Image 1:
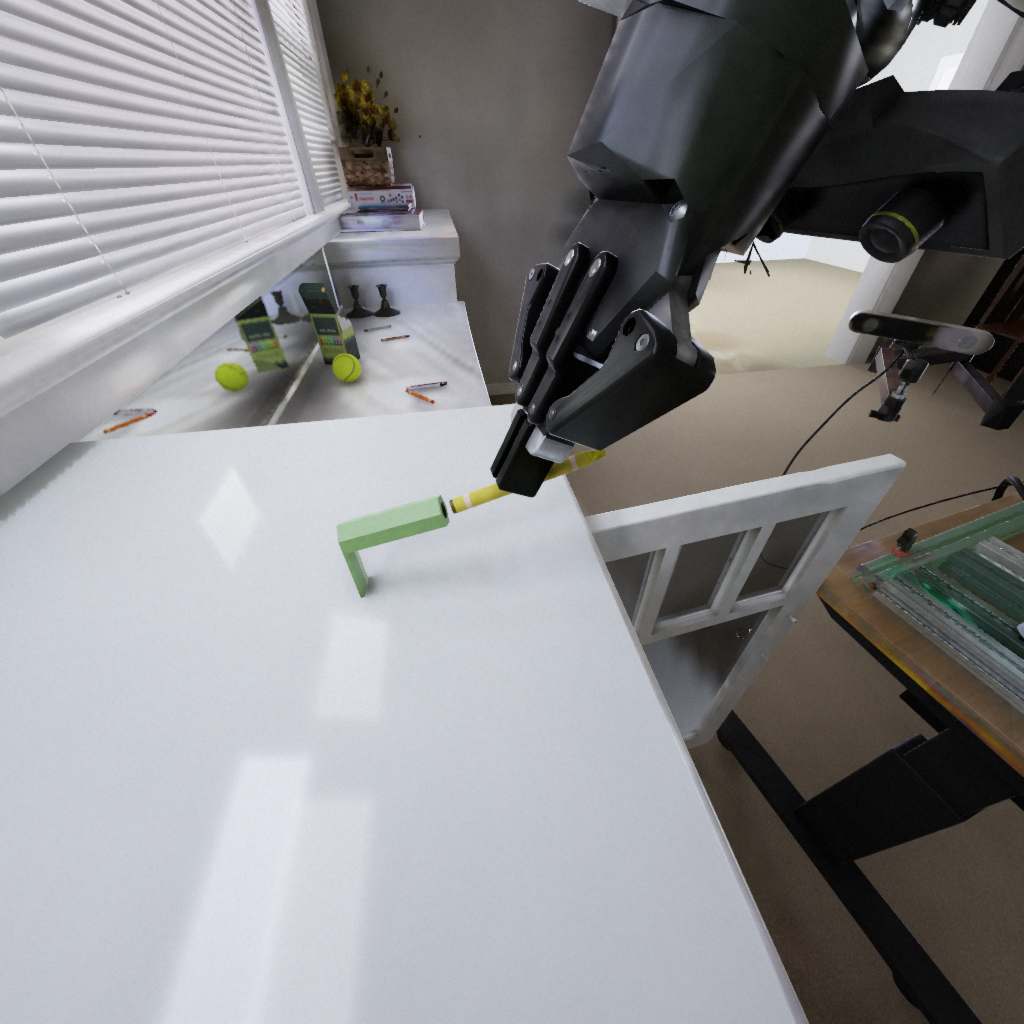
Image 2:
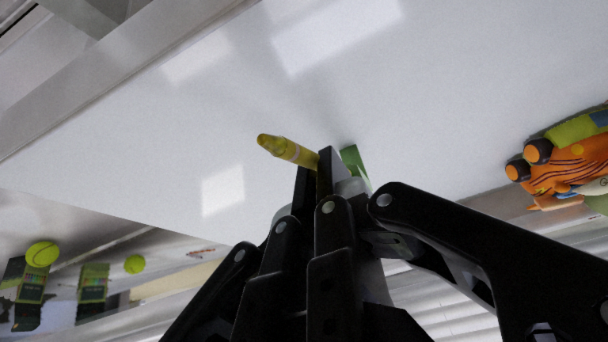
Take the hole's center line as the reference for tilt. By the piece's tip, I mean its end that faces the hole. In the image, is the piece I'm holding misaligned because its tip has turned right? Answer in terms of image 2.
Yes
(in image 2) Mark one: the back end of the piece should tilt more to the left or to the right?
right
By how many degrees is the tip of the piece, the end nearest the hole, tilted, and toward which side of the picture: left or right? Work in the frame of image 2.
7.1° to the right
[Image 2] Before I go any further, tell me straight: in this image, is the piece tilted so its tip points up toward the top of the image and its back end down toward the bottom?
Yes
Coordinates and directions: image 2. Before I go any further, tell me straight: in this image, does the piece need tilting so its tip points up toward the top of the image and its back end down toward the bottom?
No
